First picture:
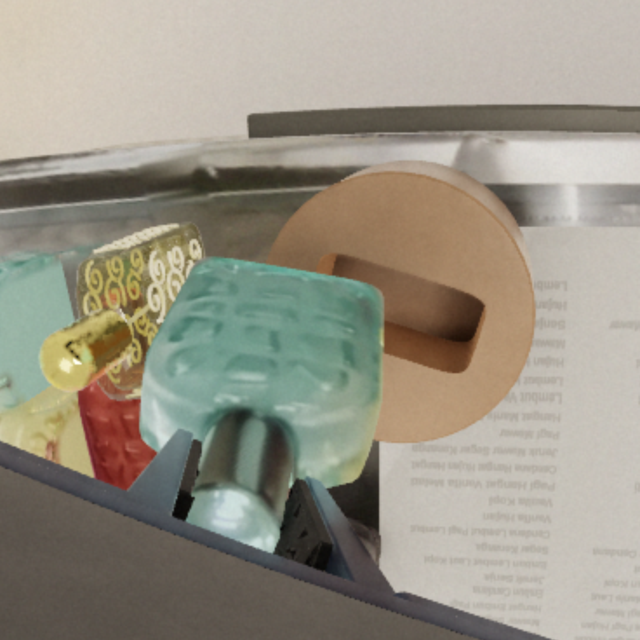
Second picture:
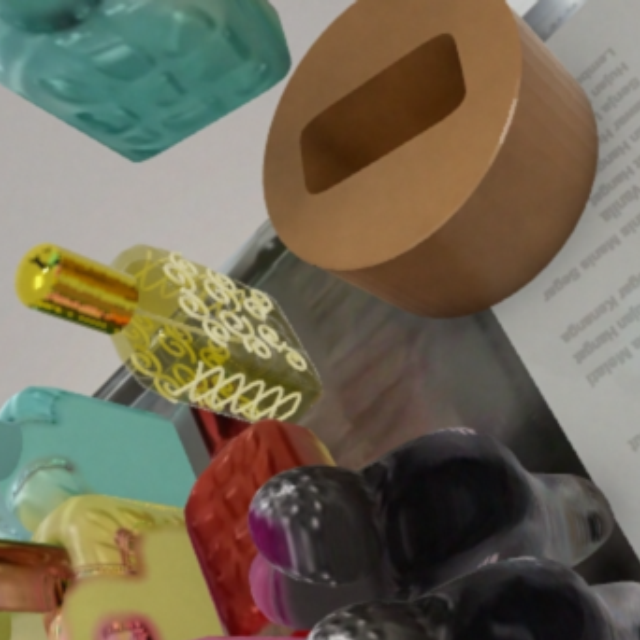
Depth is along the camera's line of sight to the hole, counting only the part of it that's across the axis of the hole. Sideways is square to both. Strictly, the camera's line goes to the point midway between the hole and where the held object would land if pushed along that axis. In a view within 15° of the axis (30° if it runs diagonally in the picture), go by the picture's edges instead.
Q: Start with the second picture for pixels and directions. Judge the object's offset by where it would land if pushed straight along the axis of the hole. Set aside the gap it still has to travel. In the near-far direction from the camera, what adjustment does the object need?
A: Move it nearer the camera.

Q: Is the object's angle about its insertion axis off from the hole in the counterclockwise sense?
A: Yes.

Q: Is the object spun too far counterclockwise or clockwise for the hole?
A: Counterclockwise

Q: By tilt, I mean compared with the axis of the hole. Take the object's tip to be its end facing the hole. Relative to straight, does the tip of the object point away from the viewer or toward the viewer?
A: away

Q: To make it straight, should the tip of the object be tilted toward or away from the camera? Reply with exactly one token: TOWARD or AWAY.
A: TOWARD

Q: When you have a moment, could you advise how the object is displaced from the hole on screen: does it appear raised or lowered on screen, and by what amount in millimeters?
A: Lowered, 22.6 mm

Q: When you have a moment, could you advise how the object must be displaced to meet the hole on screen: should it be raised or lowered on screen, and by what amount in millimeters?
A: Raised, 22.6 mm
